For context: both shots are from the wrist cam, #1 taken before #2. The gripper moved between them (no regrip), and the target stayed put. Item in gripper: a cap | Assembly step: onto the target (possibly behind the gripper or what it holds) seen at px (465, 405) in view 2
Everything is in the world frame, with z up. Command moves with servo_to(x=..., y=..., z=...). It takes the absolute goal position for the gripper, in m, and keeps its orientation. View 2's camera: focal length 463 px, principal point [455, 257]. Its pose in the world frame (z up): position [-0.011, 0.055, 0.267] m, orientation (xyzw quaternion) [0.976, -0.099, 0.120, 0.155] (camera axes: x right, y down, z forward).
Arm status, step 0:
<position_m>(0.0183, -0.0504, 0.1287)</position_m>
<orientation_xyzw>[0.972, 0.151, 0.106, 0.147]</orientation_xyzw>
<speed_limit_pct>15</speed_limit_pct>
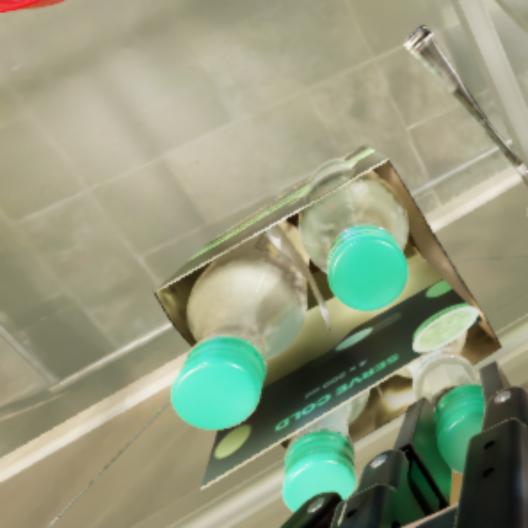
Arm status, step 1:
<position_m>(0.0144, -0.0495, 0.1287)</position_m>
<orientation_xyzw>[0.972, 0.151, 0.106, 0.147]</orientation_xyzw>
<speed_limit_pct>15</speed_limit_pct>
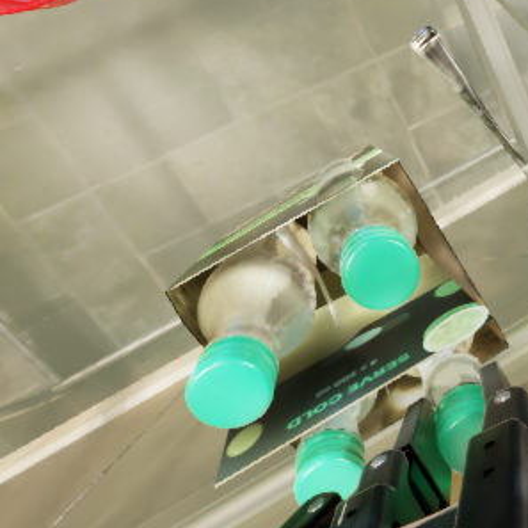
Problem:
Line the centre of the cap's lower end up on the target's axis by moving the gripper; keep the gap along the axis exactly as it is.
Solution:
servo_to(x=0.0145, y=-0.0490, z=0.1287)

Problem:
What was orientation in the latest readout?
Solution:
[0.972, 0.151, 0.106, 0.147]
